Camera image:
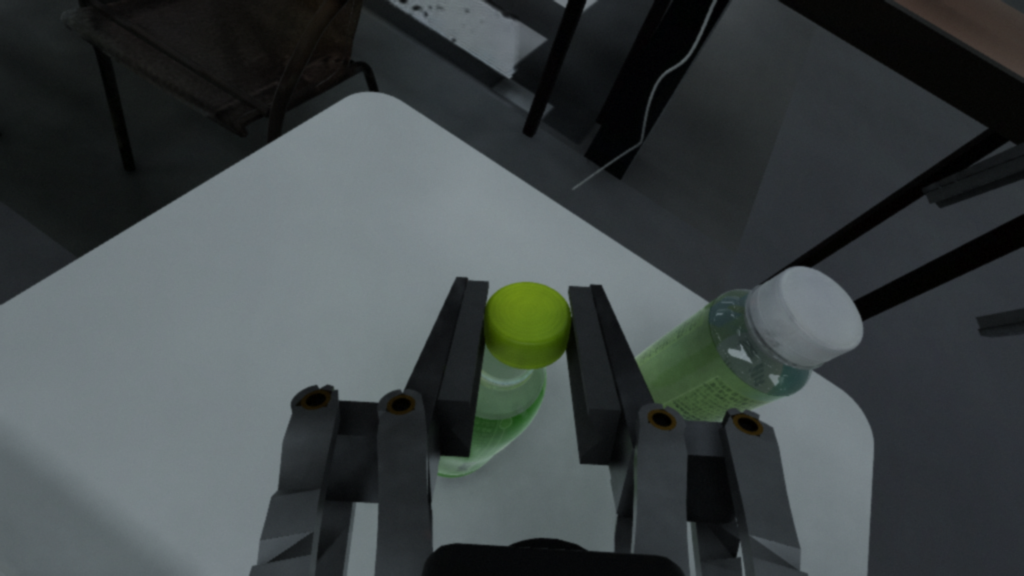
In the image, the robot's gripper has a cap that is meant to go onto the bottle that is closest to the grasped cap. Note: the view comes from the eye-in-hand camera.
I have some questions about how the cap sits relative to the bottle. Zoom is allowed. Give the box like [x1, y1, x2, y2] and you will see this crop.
[460, 310, 600, 450]
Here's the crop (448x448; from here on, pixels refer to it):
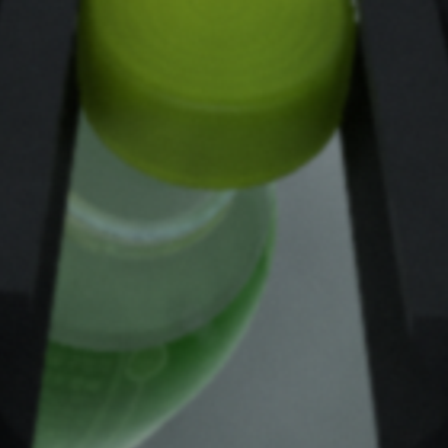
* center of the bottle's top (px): (161, 89)
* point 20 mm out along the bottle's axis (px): (208, 16)
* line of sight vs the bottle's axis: 28°
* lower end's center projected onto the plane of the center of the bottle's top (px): (177, 126)

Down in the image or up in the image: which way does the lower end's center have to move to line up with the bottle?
up

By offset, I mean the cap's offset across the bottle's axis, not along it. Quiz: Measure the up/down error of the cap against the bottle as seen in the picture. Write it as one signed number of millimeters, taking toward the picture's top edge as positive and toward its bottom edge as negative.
-5 mm

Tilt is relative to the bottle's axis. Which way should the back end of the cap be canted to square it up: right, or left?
It should be canted right.

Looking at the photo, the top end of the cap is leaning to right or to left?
left

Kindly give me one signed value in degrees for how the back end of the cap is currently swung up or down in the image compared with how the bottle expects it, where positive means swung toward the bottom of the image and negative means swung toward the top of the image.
-14°
